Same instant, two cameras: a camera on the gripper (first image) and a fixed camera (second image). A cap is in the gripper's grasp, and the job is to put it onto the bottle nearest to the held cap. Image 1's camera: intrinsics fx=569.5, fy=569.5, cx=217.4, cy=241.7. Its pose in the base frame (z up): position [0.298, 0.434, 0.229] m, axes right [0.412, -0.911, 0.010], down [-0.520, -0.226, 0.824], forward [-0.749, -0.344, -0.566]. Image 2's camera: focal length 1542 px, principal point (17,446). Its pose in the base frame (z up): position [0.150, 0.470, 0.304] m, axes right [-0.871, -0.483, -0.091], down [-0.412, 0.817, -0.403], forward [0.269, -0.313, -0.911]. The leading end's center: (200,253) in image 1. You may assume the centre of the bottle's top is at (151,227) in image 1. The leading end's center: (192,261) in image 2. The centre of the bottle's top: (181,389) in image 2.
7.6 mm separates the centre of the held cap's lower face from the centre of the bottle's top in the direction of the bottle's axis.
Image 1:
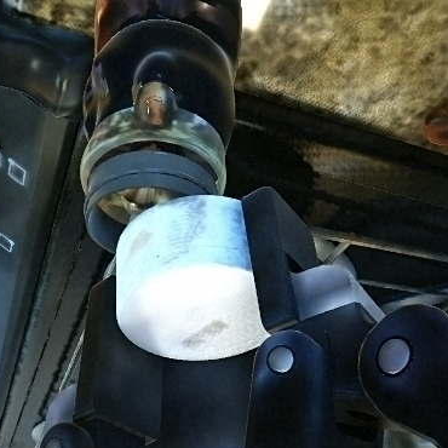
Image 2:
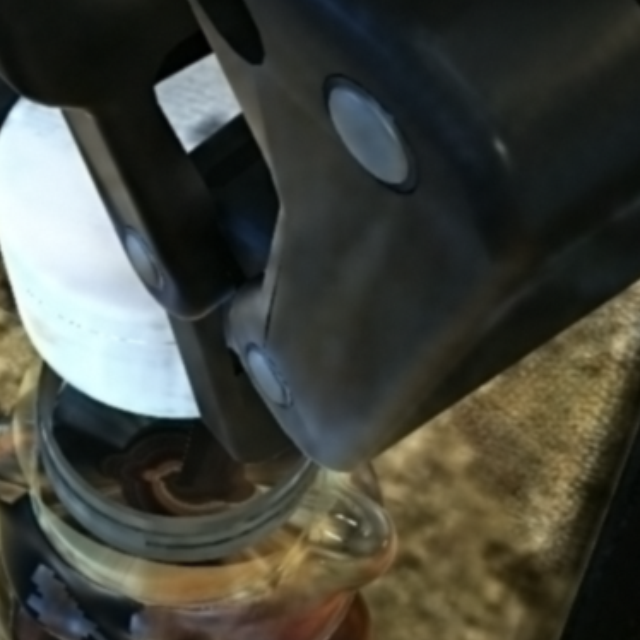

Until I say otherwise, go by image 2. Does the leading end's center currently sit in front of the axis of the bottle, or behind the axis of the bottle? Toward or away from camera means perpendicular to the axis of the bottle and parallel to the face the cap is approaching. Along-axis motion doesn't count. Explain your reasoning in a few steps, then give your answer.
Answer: Image 2: leading end at (192,261), bottle at (181,389)
Image 1: leading end at (200,253), bottle at (151,227)
Let g be the gap along the axis, d the offset away from image 2's camera, and s the offset to the right in image 2
s ≈ 0.9 mm
In image 2 it looks 14.5 mm out along the axis: 0.44 g + 0.9 d - 0.01 s = 14.5
In image 1 it looks 5.6 mm out along the axis: 0.81 g - 0.09 d + 0.58 s = 5.6
Solving: g = 7.6 mm, d = 12.4 mm
Answer: Behind

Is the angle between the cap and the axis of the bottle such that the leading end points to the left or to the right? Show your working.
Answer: Leading end at (192,261)
10 mm back along its center line: (183,208)
If it were straight, that would be at (193,213)
The difference has a component of 10.7 px to the left
At about 9.35 px/mm, that's 10.7 / 9.35 = 1.1 mm
Its rear end leans asin(1.1 / 10) = 6° that way, so its leading end points to the right
Answer: Right

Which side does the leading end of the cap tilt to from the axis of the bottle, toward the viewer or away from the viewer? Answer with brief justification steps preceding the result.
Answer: If it were straight, the cap would be seen about 31° from end-on
It's seen about 35° from end-on
Its rear end leans 35 - 31 = 4° away from the viewer, so its leading end points toward the viewer
Answer: Toward
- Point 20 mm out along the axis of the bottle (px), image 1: (146,296)
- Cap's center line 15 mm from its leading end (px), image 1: (203,303)
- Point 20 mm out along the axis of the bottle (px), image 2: (182,304)
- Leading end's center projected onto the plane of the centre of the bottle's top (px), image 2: (191,294)
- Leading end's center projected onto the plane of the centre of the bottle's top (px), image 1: (200,229)

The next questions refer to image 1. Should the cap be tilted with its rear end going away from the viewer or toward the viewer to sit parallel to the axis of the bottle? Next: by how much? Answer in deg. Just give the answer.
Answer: Away, 7°

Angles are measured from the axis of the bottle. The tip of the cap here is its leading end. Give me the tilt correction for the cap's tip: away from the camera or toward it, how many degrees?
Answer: Toward the camera, 7°
